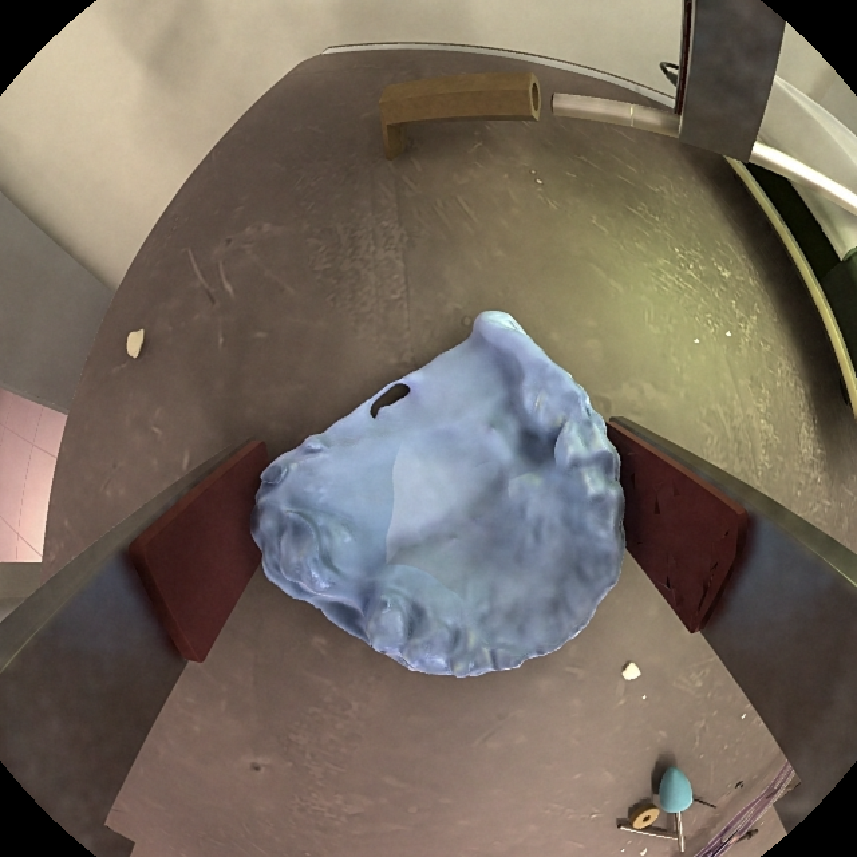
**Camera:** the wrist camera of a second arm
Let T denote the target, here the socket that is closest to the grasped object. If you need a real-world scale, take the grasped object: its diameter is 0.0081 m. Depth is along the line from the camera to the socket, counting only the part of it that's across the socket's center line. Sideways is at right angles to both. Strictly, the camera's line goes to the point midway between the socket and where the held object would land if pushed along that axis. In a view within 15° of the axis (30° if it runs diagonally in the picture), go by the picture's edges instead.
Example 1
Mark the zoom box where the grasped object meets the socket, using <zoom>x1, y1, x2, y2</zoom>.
<zoom>520, 30, 660, 170</zoom>
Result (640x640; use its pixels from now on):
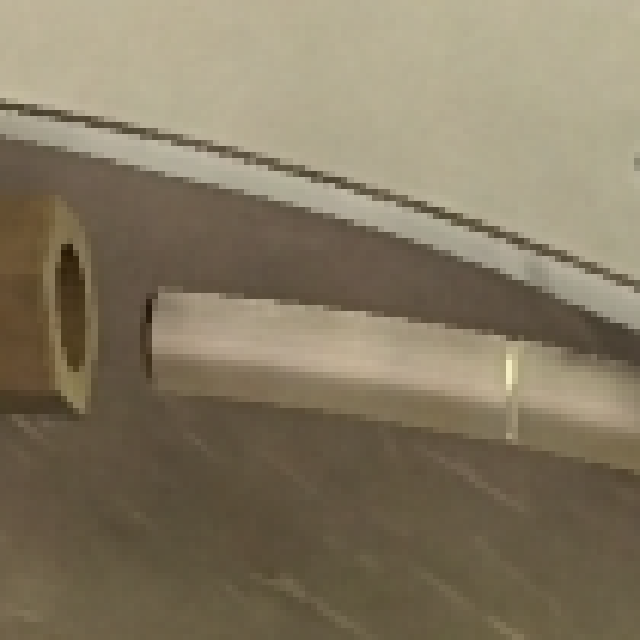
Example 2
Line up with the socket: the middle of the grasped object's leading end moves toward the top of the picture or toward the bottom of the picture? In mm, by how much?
2.2 mm up
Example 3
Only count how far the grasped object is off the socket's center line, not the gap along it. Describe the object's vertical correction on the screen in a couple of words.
Move it up
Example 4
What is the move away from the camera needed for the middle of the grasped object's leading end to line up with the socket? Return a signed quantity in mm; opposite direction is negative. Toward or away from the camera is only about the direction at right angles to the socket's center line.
-5.9
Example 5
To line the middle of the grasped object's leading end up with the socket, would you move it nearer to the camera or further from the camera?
Nearer
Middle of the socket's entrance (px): (72, 307)
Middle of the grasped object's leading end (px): (150, 339)
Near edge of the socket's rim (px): (56, 306)
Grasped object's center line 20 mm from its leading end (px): (434, 376)
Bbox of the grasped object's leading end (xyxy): [141, 289, 158, 389]
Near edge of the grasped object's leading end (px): (141, 339)
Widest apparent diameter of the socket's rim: 130 px
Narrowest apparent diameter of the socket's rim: 30 px
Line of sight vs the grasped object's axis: 81°
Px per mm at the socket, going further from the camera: 3.0
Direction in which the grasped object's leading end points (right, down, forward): [-0.90, -0.27, 0.34]
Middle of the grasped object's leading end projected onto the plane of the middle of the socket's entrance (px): (91, 337)
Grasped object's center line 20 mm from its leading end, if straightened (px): (434, 368)
